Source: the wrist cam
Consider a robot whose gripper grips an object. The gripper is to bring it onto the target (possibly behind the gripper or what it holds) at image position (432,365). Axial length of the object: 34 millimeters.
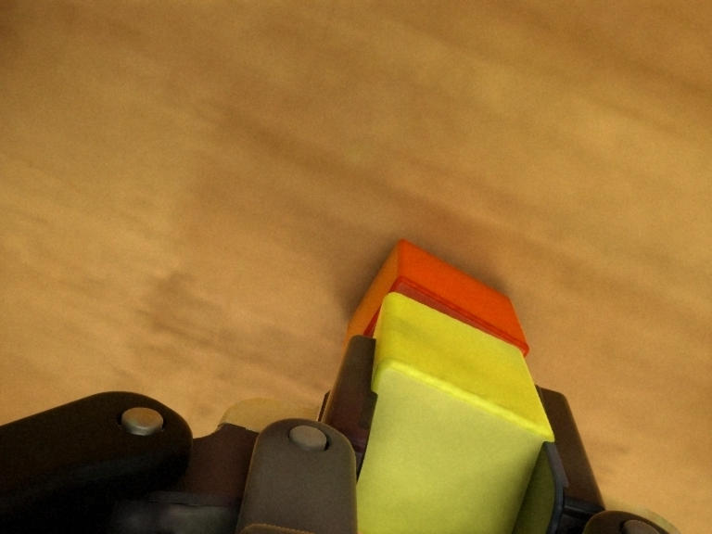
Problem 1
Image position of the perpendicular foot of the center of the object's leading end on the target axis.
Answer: [436, 403]

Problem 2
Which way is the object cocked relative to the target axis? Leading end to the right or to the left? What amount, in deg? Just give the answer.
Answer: 0 deg

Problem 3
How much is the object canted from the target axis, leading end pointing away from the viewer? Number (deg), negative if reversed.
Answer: 1

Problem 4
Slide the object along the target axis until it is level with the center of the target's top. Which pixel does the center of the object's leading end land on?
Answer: [431, 349]

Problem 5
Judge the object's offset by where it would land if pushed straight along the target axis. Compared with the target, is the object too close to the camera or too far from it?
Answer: Too close

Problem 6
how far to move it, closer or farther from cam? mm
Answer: farther, 4 mm

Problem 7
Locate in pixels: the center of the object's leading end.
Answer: [434, 386]

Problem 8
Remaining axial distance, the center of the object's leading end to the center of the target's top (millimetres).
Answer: 18 mm

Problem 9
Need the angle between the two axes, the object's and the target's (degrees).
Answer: 1 deg
